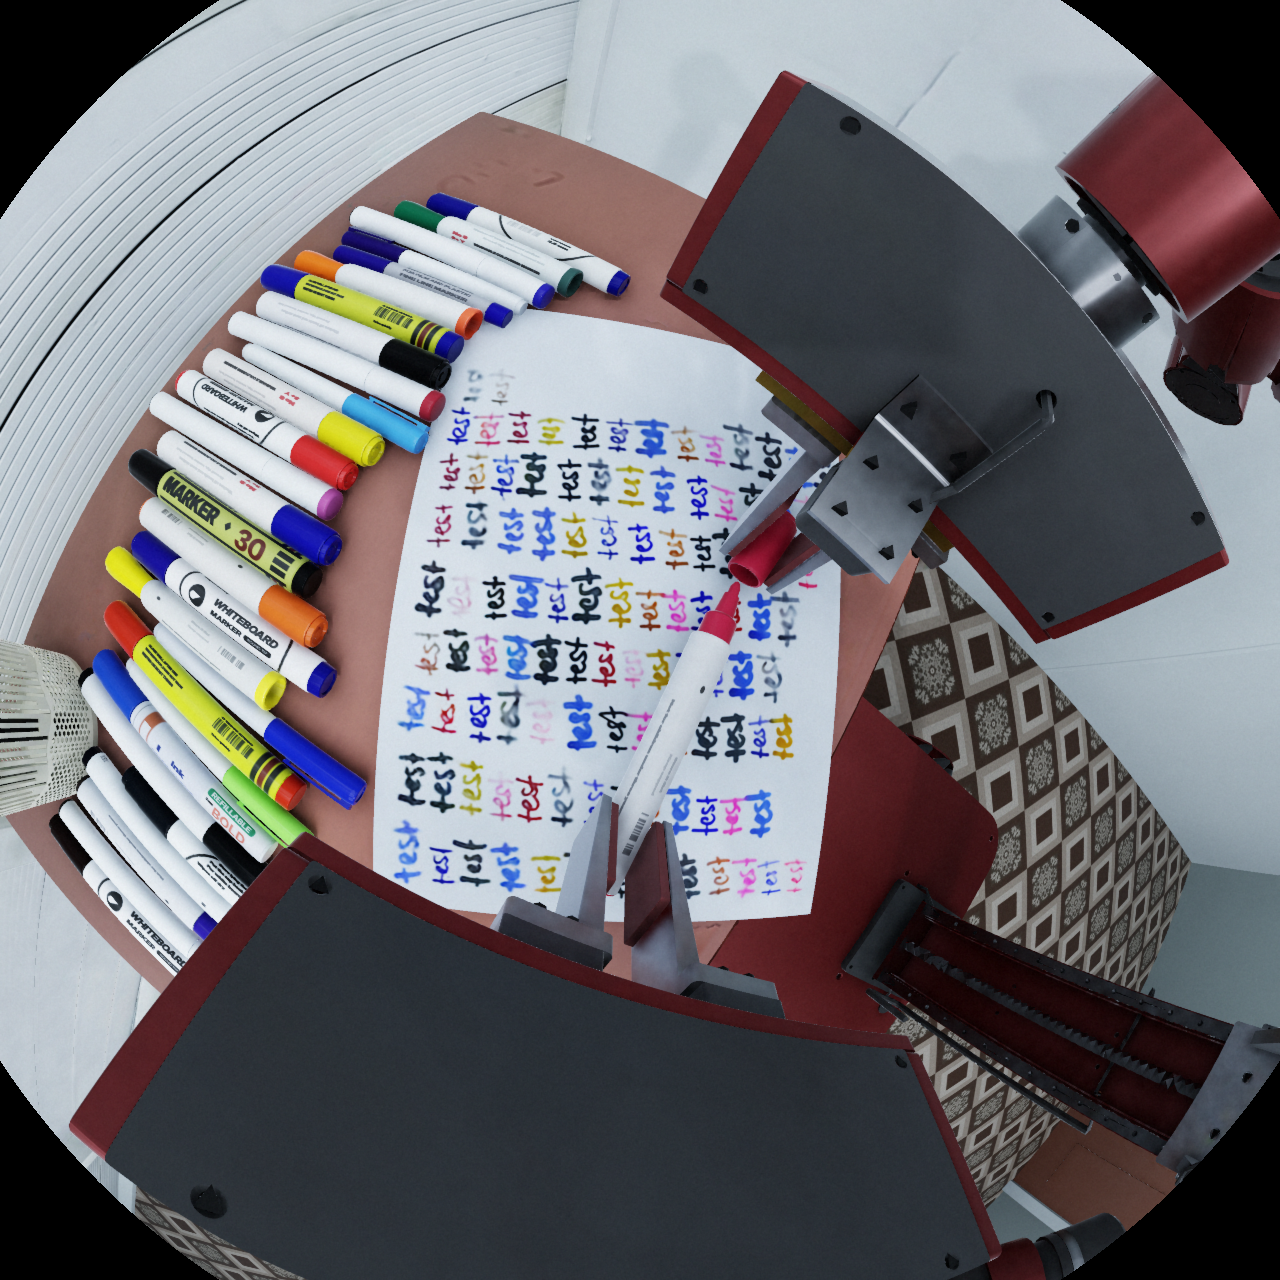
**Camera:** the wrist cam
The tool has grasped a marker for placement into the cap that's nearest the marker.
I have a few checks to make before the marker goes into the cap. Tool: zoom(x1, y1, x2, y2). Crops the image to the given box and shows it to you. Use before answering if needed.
zoom(700, 540, 830, 670)
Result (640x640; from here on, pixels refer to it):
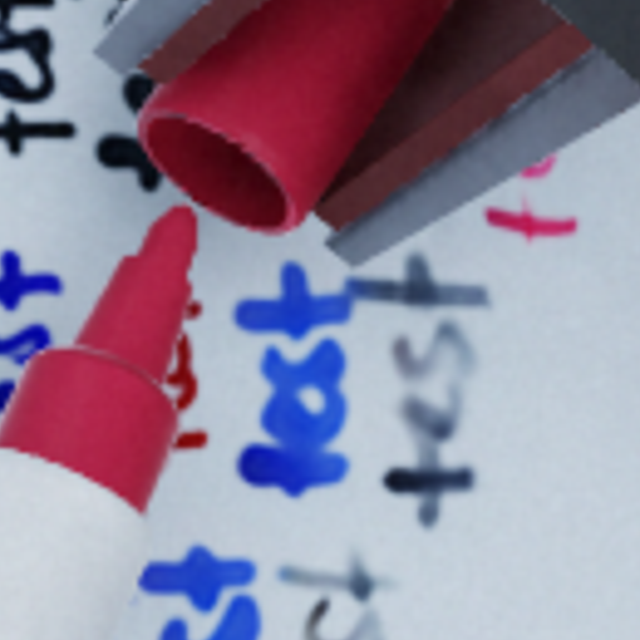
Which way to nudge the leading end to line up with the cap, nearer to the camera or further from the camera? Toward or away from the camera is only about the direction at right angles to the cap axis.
Further
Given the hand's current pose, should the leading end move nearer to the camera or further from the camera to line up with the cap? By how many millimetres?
4.8 mm further
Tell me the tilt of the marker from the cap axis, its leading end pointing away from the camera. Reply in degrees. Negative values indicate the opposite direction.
1.0
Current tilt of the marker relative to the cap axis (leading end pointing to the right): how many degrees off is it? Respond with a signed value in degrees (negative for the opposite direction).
-10.5
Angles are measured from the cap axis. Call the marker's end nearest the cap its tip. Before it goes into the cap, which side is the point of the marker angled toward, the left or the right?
It's angled toward the left.
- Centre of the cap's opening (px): (216, 173)
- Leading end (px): (188, 203)
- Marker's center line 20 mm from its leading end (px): (92, 420)
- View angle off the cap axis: 66.5°
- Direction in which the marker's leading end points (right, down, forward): [0.43, -0.88, 0.22]
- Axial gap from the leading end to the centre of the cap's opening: 5.7 mm
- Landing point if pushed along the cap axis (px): (225, 150)
